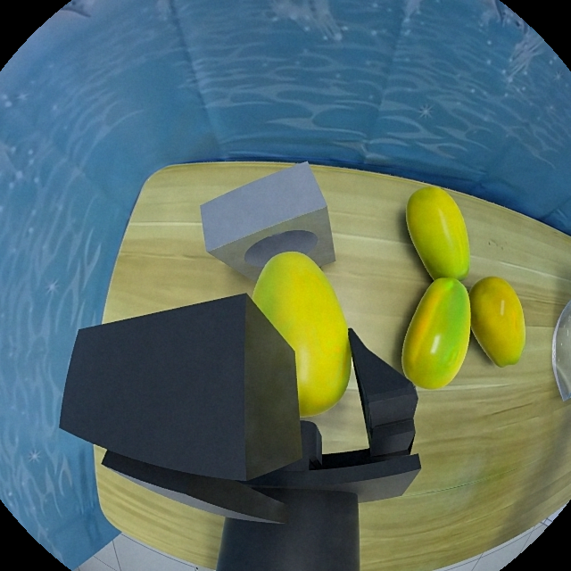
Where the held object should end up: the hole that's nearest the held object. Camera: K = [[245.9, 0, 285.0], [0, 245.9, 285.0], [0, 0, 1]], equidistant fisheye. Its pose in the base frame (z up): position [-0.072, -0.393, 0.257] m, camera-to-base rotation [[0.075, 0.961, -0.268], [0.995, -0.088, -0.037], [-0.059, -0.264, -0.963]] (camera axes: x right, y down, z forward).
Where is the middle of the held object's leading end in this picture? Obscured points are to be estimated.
[288, 260]
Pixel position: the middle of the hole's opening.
[281, 250]
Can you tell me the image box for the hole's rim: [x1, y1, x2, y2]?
[244, 230, 317, 266]
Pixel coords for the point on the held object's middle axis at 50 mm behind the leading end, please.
[296, 322]
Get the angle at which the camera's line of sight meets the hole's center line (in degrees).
66°
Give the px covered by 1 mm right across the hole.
1.3
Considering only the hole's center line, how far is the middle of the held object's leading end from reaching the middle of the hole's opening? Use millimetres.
10.0 mm
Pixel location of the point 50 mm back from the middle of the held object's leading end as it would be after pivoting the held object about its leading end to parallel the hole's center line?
[306, 323]
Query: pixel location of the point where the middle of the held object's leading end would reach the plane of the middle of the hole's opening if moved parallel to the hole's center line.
[284, 249]
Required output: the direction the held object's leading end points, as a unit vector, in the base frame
[-0.98, -0.04, -0.20]
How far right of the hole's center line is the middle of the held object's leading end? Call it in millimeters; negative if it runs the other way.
2.8
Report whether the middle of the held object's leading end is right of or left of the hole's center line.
right
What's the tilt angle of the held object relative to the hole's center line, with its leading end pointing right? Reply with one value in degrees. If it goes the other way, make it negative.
8
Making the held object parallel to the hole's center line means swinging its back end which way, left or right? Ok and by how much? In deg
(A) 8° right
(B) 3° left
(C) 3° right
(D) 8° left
A
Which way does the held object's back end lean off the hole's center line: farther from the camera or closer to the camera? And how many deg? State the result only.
closer, 12°
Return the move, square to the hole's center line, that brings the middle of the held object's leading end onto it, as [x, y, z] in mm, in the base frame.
[0.5, -2.7, 0.0]
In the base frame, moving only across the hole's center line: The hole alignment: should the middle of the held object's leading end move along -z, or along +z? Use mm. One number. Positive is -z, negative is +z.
0.0
